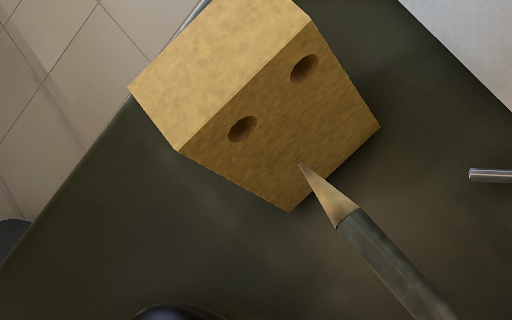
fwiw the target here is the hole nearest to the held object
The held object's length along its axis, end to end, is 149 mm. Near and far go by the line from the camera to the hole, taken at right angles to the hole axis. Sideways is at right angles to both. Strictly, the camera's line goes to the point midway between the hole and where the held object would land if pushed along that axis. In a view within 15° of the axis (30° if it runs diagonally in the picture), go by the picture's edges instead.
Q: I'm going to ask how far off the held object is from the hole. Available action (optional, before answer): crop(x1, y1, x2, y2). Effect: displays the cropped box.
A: crop(220, 60, 440, 280)
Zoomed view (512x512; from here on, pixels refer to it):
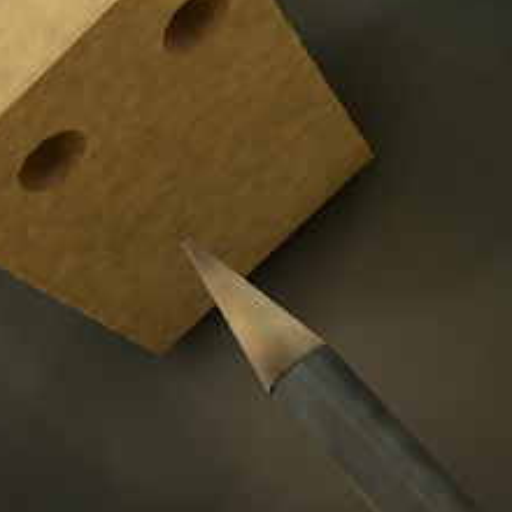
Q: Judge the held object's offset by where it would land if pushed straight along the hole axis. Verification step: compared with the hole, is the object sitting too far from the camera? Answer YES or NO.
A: YES
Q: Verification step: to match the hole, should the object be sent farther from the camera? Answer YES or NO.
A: NO
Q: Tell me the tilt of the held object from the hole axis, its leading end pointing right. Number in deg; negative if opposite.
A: 0
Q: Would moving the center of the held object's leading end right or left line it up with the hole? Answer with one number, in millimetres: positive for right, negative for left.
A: -4.6
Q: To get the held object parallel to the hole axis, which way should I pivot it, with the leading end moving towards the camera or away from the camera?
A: away
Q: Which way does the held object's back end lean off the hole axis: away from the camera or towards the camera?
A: away
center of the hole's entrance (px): [52, 161]
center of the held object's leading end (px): [186, 240]
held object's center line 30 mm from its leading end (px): [407, 486]
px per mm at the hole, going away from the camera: 5.4
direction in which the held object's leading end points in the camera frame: [-0.61, -0.70, 0.37]
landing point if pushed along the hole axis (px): [103, 149]
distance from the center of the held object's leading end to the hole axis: 6.6 mm
